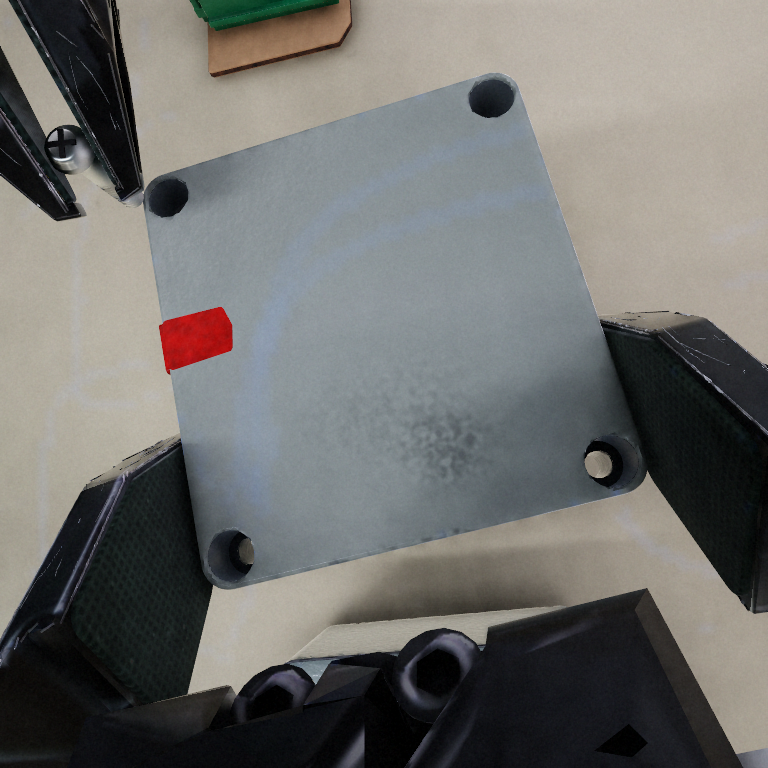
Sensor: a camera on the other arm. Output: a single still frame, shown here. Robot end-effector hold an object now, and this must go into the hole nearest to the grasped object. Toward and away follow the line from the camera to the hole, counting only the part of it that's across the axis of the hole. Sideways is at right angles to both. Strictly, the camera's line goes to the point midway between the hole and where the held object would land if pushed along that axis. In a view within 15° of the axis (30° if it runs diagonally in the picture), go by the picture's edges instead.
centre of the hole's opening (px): [167, 196]
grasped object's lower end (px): [134, 198]
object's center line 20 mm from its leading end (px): [76, 154]
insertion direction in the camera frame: [0.15, 0.17, 0.97]
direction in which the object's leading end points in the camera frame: [0.02, 0.02, 1.00]
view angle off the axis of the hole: 40°
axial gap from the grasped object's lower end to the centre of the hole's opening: 1.6 mm
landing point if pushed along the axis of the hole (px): [139, 202]

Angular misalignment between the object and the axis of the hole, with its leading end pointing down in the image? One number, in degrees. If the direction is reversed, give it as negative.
-1

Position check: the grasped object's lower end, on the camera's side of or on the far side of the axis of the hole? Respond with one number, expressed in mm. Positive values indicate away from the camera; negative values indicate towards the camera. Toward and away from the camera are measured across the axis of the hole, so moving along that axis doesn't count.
3.7

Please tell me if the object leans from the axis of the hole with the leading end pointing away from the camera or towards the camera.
away
